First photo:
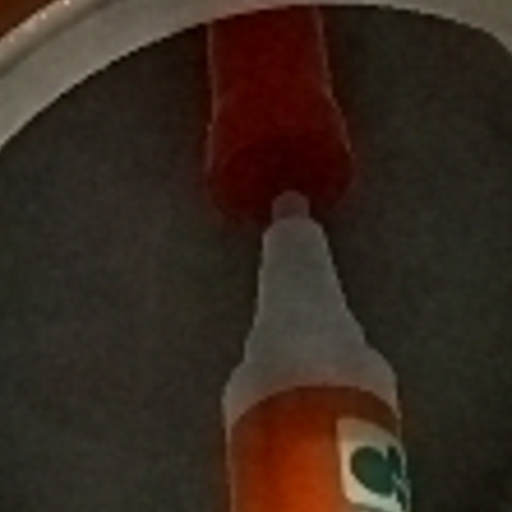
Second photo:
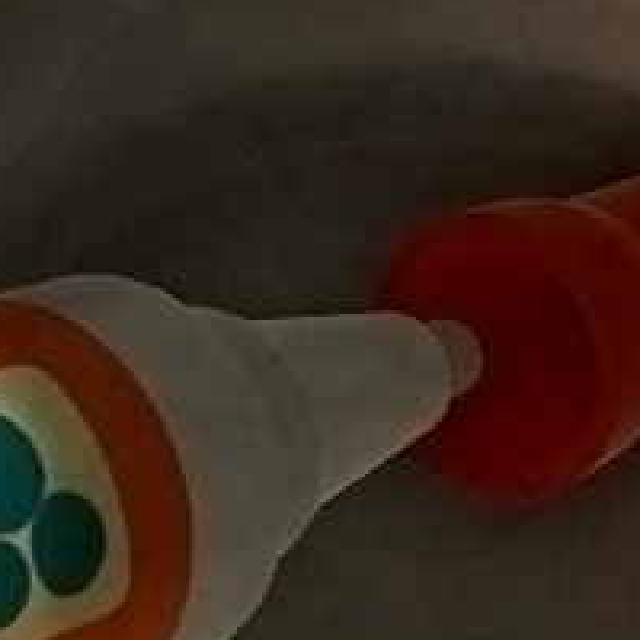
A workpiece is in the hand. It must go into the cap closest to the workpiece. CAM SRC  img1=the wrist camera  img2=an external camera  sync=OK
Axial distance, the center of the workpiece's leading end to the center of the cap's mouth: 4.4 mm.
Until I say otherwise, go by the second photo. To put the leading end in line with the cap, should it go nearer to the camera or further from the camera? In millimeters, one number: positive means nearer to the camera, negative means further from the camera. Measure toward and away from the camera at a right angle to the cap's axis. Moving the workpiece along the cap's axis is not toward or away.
-1.8
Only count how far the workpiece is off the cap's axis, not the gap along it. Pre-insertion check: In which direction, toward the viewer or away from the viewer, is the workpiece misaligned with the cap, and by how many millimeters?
Toward the viewer, 1.8 mm
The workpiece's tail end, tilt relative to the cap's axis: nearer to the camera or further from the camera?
Nearer
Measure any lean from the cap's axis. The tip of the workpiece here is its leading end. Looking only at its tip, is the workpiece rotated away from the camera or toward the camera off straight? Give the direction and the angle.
Away from the camera, 2.1°
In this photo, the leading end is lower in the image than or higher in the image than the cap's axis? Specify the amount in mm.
0.9 mm higher
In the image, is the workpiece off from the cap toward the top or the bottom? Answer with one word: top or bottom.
top
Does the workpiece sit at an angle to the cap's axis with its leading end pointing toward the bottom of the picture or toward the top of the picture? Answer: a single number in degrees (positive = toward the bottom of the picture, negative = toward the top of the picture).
2.9
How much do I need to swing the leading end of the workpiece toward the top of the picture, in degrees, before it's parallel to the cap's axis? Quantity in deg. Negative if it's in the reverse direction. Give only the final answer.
2.9
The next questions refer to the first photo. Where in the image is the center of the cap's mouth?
(280, 178)
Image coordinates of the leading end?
(289, 199)
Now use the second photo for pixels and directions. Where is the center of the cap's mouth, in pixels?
(491, 359)
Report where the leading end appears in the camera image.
(459, 352)
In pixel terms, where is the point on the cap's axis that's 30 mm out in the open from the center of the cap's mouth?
(88, 545)
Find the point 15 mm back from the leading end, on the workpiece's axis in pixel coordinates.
(269, 419)
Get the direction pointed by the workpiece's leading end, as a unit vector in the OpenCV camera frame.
[0.42, -0.21, 0.88]
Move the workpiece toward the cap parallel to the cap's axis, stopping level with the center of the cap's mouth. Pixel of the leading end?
(508, 330)
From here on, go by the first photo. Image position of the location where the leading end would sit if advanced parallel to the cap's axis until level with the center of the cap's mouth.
(285, 165)
